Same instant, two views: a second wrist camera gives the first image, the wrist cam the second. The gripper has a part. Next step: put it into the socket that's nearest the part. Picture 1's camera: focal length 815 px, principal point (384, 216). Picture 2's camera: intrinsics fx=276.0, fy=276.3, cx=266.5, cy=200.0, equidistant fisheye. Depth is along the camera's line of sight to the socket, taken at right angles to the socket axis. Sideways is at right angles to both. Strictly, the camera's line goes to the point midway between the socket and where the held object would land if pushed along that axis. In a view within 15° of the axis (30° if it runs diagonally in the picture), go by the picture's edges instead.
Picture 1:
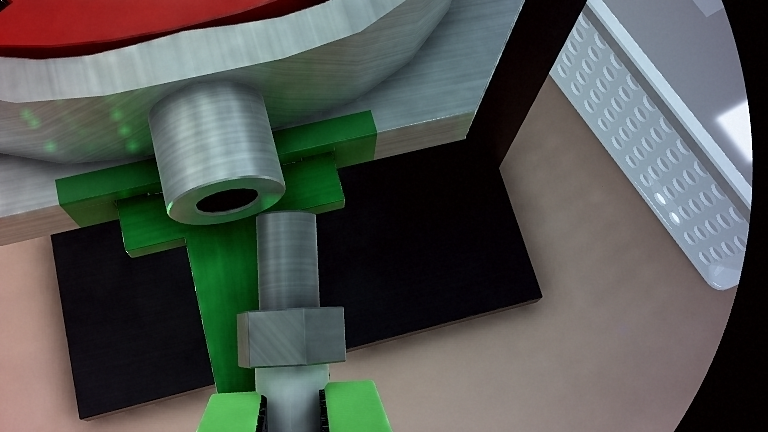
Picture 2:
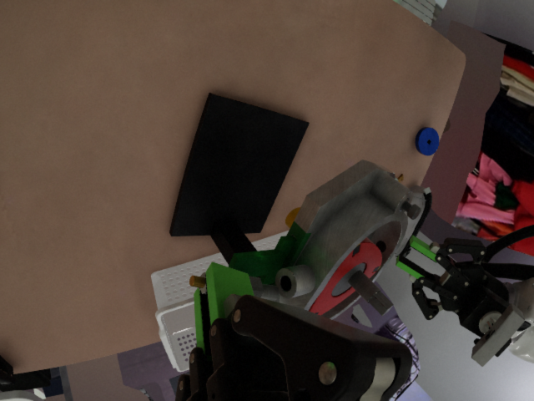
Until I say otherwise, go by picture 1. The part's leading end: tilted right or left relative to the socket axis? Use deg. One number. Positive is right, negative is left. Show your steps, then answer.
Leading end at (286, 214)
30 mm back along its center line: (292, 395)
If it were straight, that would be at (329, 389)
The difference has a component of 36.9 px left
At about 6.26 px/mm, that's 36.9 / 6.26 = 5.9 mm
Its rear end leans asin(5.9 / 30) = 11° that way, so its leading end points right
Final answer: 11
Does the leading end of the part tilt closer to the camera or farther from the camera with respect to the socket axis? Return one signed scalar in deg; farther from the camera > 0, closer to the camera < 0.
-10
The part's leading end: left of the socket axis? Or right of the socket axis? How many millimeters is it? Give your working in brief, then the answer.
Leading end at (286, 214), socket at (227, 201)
Gap along the axis ≈ 4.3 mm
Pushed straight in, it lands at (280, 190)
Its miss has a component of 53.6 px right
Scale that way ≈ 5.98 px/mm
Offset = 53.6 / 5.98 = 9.0 mm
Final answer: Right, 9.0 mm
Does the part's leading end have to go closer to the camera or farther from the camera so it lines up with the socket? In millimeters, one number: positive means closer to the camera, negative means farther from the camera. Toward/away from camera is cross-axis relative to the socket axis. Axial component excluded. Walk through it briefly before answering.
Picture 1: leading end at (286, 214), socket at (227, 201)
Picture 2: leading end at (274, 293), socket at (285, 283)
Let g be the gap along the axis, d the offset away from picture 1's camera, and s the offset to the right in picture 1
s ≈ 9.0 mm
In picture 1 it looks 4.2 mm out along the axis: 0.94 g + 0.33 d - 0.01 s = 4.2
In picture 2 it looks 4.8 mm across the axis (down is positive): -0.81 d + 0.59 s = 4.8
Solving: g = 4.3 mm, d = 0.6 mm
Final answer: 0.6
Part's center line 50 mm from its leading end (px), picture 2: (204, 283)
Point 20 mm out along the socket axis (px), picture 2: (260, 288)
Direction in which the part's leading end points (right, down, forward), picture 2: [0.77, 0.30, 0.57]
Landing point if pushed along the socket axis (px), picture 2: (279, 292)
